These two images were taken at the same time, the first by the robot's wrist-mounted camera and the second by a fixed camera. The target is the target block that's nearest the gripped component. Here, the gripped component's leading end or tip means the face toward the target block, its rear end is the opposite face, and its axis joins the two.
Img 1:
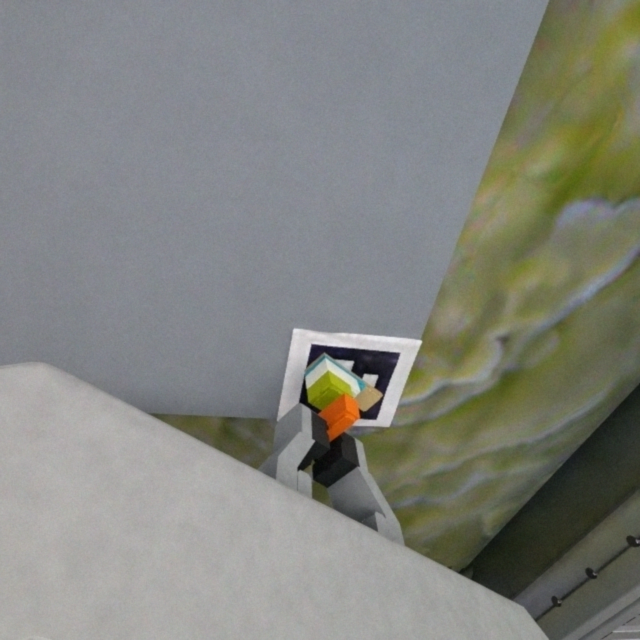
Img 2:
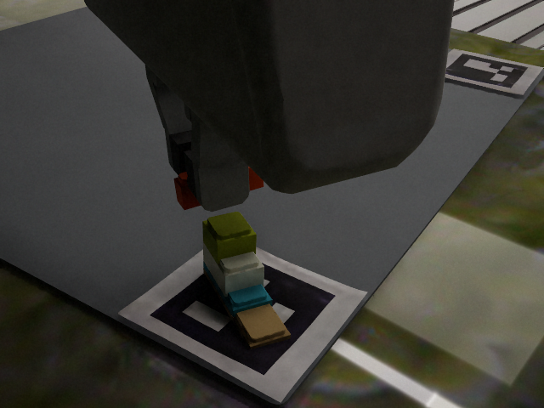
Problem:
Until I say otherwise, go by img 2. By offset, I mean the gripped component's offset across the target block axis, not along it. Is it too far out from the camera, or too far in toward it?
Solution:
Too far out from the camera, 3.7 mm.
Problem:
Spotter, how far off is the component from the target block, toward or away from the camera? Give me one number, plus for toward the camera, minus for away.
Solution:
-3.7 mm
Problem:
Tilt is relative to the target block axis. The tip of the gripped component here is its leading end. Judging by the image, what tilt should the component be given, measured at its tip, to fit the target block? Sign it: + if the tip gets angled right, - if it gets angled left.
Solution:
-6°
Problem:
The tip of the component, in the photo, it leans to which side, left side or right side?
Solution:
right
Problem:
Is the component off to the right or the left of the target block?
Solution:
It's off to the left.
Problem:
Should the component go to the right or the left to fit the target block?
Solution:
It should go to the right.
